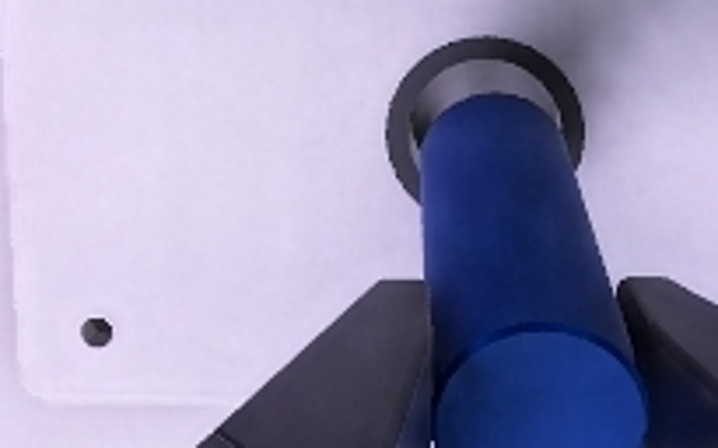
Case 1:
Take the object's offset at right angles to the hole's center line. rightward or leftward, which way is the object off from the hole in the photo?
rightward

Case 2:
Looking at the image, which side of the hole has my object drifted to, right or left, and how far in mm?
Right, 0.8 mm

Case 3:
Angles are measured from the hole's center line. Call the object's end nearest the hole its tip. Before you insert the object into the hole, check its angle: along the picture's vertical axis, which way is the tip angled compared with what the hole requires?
Up

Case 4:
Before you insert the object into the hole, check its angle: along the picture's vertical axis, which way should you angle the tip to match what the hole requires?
Down

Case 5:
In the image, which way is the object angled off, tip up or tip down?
Tip up

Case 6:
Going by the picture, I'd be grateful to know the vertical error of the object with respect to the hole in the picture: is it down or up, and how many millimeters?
Down, 2.0 mm

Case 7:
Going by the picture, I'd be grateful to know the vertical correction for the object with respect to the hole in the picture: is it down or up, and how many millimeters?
Up, 2.0 mm

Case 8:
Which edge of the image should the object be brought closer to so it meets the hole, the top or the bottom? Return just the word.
top

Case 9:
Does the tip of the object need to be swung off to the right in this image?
Yes.

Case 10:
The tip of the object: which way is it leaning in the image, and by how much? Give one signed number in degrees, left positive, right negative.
2.5°

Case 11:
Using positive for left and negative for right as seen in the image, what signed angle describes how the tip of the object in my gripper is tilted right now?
2.5°
